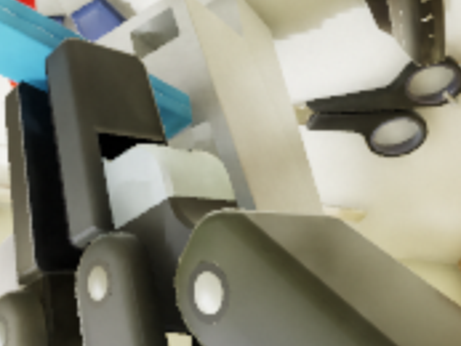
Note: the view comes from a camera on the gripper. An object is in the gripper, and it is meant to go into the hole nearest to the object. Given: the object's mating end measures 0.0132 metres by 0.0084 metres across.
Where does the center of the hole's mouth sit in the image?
[187, 154]

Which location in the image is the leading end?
[173, 121]

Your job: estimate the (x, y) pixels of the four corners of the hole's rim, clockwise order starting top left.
[156, 147], [208, 119], [221, 162], [166, 189]

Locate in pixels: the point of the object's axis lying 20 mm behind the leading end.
[109, 89]

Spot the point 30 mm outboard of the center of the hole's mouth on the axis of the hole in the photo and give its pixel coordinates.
[108, 120]

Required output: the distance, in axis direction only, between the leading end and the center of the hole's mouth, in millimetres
4.8

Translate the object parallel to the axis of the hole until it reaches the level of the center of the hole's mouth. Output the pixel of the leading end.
[183, 126]

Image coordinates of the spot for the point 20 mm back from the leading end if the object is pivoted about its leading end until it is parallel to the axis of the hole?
[122, 96]

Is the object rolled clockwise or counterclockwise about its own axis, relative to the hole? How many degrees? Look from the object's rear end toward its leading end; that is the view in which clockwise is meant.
1° clockwise

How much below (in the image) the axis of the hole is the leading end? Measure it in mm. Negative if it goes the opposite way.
-5.6

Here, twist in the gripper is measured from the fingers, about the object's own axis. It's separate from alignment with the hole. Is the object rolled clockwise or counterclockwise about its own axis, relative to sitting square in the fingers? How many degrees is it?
0°

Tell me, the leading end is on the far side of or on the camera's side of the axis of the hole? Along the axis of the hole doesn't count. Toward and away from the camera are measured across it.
Far side

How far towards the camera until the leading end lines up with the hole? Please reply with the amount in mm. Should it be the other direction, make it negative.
4.1

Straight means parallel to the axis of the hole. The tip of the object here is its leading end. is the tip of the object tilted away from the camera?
no

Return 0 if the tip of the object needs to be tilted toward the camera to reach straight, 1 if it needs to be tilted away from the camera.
1
